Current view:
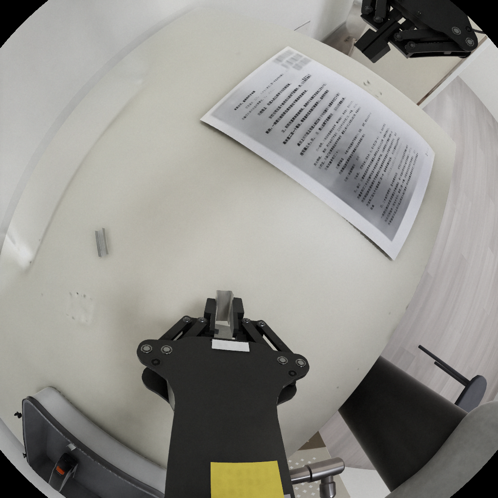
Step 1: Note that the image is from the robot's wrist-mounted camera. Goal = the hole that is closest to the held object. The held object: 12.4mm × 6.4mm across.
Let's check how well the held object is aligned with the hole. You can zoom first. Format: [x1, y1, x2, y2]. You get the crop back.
[170, 280, 270, 380]
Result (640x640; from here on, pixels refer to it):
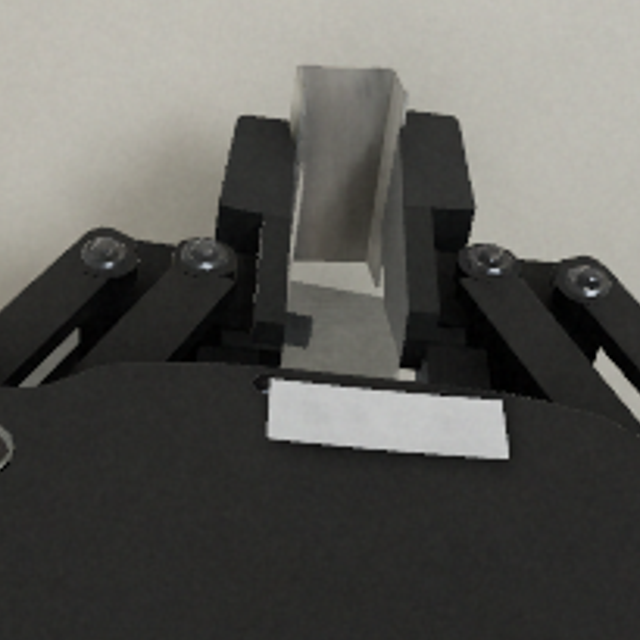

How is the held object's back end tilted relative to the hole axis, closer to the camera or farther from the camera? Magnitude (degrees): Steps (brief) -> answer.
If it were straight, the held object would be seen about 57° from end-on
It's seen about 56° from end-on
Its back end leans 57 - 56 = 1° closer to the camera, so its leading end points farther from the camera
Final answer: 1 degree closer

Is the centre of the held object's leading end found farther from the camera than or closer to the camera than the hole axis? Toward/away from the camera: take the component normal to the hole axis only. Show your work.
Leading end at (325, 274), hole at (260, 323)
Gap along the axis ≈ 9.7 mm
Pushed straight in, it lands at (317, 335)
Its miss has a component of 5.3 px closer to the camera
Scale that way ≈ 4.42 px/mm
Offset = 5.3 / 4.42 = 1.2 mm
Final answer: closer

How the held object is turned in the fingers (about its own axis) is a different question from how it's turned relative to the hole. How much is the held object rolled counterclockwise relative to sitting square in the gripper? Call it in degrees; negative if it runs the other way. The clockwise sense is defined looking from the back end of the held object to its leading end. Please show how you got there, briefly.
Across its leading end, its midline runs from (276, 273) to (373, 273)
Square in the fingers, that would run from (275, 268) to (375, 279)
So it's rolled about 11° counterclockwise
Final answer: 11

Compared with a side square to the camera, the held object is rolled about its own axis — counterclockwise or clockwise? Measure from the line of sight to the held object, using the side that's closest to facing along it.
counterclockwise

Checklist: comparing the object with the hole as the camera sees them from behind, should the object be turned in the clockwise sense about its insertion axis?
Yes

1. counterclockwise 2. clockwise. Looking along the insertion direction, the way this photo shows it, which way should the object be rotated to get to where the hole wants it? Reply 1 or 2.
2

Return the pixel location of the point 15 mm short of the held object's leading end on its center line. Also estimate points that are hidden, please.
(339, 171)

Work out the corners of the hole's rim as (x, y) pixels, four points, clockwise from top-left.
(215, 298), (315, 317), (307, 348), (203, 328)

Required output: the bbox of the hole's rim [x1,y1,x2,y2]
[203, 298, 315, 348]

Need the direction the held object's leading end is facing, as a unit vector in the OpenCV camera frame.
[-0.16, 0.96, 0.23]

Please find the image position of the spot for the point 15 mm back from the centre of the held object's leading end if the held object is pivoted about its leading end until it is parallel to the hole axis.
(339, 171)

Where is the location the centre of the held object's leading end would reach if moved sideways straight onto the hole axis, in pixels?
(266, 261)
